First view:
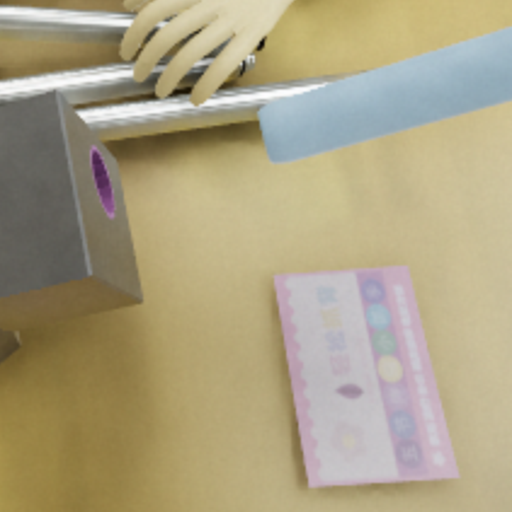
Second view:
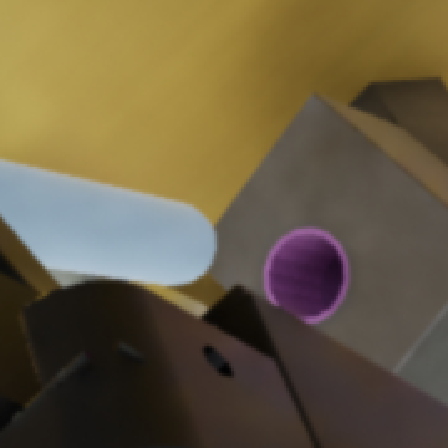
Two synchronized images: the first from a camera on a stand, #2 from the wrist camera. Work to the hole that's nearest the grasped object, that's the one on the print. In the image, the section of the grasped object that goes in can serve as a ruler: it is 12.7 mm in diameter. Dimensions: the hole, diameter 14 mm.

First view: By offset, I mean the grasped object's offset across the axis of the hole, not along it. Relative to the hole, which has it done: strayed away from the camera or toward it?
away
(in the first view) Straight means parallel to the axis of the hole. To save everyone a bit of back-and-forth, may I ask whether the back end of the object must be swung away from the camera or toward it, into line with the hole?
Away
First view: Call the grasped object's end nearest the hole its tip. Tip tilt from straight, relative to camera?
3° away from the camera.
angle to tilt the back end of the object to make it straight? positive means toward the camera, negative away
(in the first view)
-3°
